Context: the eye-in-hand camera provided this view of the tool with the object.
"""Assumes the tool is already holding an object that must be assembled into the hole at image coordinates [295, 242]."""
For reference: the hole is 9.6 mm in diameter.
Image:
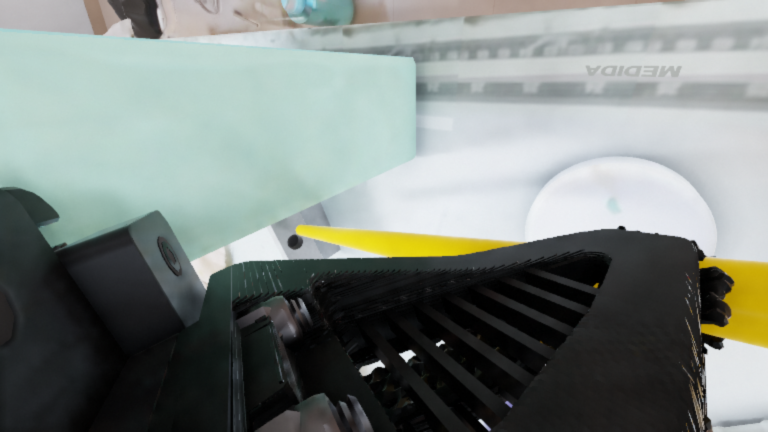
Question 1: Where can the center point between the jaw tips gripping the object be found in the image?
x=654, y=269
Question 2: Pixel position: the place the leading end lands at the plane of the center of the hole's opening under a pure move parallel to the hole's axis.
x=295, y=228
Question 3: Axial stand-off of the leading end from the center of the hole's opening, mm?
Unclear when looking along the axis: roughly 10 to 32 mm. A look from the side would help.
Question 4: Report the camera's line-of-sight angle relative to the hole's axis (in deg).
12 degrees
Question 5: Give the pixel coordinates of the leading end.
x=300, y=230
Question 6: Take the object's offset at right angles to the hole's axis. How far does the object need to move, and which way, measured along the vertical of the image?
8.5 mm toward the bottom
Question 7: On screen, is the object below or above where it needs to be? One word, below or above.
above
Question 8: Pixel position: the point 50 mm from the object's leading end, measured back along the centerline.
x=345, y=237
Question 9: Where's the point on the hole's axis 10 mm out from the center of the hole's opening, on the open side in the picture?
x=298, y=243
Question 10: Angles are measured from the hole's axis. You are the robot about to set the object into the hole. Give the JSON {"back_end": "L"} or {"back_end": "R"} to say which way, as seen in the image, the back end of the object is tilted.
{"back_end": "R"}
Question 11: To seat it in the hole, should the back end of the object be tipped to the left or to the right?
left
